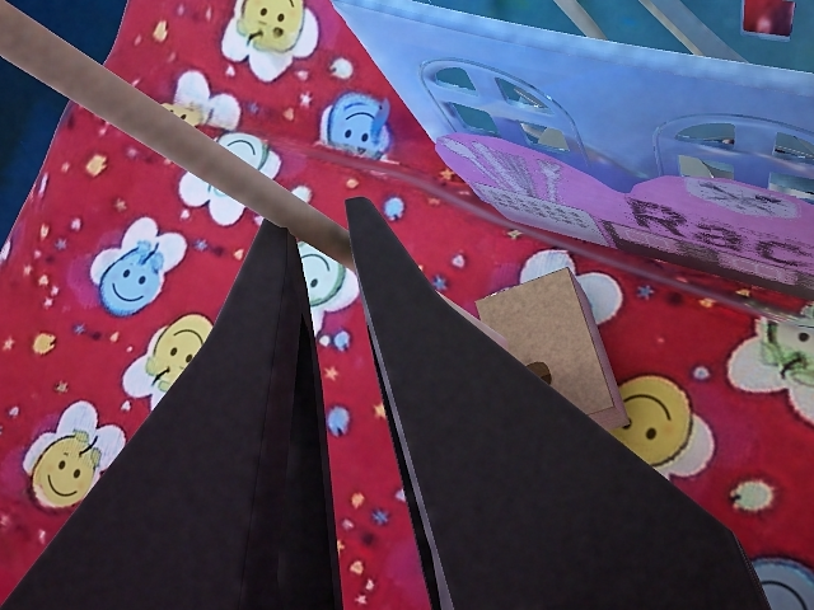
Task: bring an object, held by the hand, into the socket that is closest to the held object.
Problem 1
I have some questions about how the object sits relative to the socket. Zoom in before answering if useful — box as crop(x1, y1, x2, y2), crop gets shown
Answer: crop(450, 290, 580, 420)
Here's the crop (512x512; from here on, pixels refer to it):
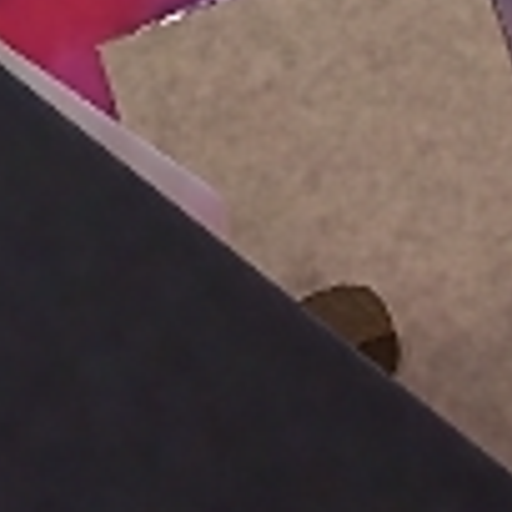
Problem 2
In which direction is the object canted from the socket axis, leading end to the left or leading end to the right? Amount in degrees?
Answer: Can't tell exactly from this view: probably between 28° left and 26° right. I'd look again from closer, or from another side.
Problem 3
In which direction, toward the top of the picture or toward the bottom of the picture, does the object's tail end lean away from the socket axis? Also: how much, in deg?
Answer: Unclear from this view: somewhere between 11° up and 42° down. A closer look or another angle would help.
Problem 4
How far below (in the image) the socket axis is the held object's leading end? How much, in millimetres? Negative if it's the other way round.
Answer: -3
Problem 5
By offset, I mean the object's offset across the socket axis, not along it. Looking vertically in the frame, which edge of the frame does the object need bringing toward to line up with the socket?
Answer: The bottom edge
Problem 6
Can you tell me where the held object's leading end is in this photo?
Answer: (192, 224)
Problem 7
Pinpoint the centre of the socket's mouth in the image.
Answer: (338, 344)
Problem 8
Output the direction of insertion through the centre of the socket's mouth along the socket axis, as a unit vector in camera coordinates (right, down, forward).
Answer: [0.37, 0.28, 0.88]
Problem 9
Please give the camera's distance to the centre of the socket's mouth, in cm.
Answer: 23.3 cm
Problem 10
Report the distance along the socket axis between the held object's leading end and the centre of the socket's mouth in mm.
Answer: 24 mm
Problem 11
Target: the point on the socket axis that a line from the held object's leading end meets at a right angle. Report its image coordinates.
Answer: (245, 264)
